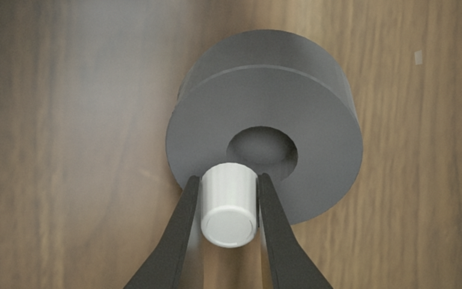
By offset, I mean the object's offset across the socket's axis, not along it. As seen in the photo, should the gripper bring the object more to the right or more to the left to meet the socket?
It should bring it more to the right.

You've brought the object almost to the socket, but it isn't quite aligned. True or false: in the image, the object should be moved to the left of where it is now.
False

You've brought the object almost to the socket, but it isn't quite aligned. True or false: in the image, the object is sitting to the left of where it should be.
True

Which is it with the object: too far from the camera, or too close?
Too far from the camera, 10 mm.

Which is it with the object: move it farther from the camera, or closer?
Move it closer to the camera, 10 mm.

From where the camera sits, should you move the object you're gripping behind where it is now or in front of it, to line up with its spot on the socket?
In front

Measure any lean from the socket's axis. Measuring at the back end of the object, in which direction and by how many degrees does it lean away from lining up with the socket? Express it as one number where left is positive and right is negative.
-5.0°

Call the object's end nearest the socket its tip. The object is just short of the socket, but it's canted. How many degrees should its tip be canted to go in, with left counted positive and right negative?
-5.0°

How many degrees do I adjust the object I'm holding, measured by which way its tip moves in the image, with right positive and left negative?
5.0°
